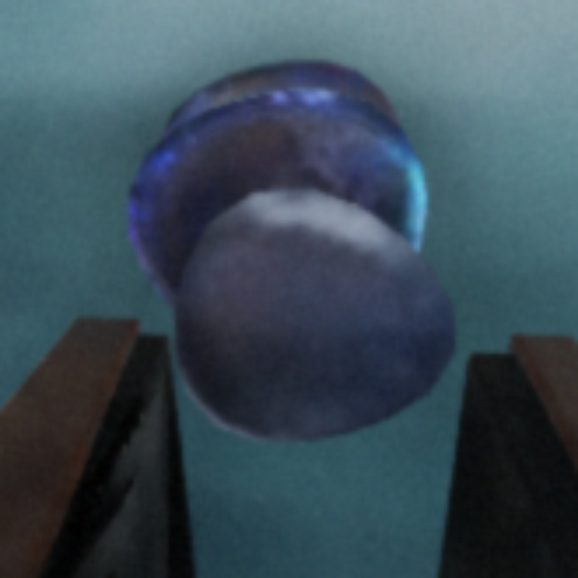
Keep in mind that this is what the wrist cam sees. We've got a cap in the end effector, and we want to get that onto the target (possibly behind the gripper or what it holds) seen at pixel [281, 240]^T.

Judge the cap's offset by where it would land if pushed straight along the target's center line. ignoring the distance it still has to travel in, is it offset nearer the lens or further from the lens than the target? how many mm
further from the lens, 3.7 mm
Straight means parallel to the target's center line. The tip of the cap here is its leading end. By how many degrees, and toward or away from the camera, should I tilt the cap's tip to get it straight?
7 degrees, away from the camera.
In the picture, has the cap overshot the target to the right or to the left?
It has overshot to the right.
